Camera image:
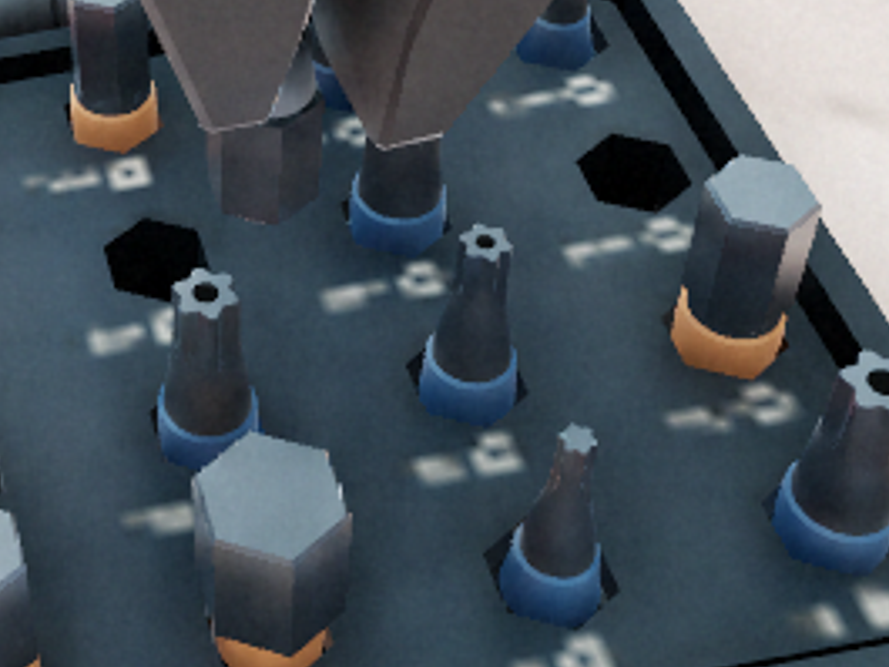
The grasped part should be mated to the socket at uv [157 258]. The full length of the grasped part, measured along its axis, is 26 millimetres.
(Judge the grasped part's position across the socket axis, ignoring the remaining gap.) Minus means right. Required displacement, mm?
7.2 mm
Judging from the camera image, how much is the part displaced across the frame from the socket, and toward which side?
7.2 mm toward the right
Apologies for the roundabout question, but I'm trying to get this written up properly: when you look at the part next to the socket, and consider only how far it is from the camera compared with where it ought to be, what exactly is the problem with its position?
It's too close to the camera
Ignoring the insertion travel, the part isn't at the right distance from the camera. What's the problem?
It's too close to the camera.
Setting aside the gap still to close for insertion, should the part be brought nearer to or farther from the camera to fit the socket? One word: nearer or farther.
farther
